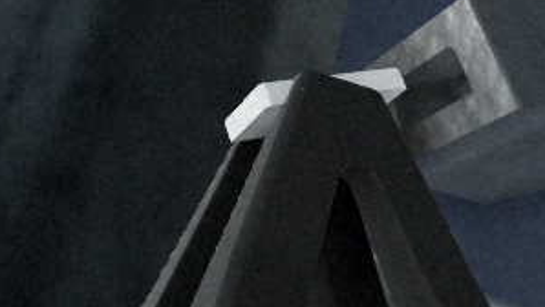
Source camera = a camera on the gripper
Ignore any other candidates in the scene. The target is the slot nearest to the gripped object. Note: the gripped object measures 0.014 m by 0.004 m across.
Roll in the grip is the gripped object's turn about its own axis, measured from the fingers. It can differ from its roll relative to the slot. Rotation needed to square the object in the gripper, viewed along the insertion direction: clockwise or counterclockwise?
Clockwise

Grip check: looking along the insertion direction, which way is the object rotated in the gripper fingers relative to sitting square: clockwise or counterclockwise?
Counterclockwise

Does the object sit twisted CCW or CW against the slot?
It sits twisted 4° CCW.

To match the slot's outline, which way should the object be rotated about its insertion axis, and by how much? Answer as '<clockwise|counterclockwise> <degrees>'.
clockwise 4

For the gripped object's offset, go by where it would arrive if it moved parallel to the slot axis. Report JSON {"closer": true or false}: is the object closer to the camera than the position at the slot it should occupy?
{"closer": false}

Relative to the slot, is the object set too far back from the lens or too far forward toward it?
Too far back from the lens, 1.8 mm.
